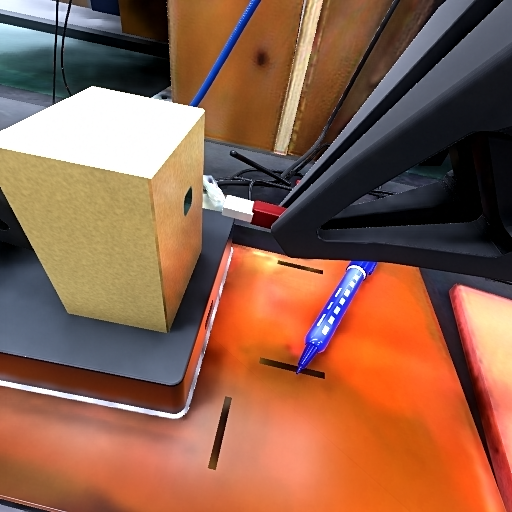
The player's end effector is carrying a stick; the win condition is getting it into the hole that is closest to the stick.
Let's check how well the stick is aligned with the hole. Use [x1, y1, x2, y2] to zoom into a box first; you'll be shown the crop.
[160, 120, 300, 260]
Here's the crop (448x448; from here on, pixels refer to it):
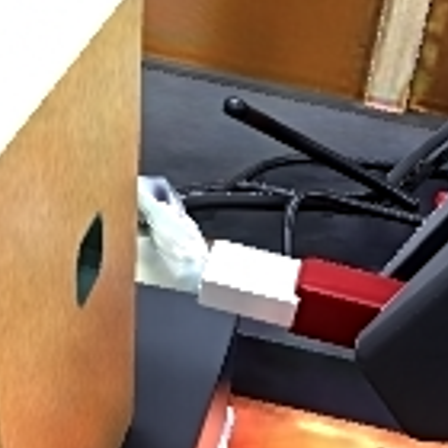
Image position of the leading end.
[206, 270]
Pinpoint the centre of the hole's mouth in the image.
[90, 259]
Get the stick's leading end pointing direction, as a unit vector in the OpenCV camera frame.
[-0.97, -0.24, -0.05]
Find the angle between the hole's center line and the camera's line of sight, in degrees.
76 degrees
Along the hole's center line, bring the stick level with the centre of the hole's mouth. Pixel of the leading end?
[96, 248]
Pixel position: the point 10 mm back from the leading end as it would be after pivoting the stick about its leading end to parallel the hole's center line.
[296, 289]
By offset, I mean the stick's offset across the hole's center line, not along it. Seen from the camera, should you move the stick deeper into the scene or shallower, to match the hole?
Shallower
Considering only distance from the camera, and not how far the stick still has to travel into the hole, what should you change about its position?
Move it closer to the camera
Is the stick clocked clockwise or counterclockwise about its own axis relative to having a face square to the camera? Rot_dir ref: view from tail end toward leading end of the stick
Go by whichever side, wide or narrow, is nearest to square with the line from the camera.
Counterclockwise
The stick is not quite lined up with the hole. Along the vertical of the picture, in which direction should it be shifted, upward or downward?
Downward
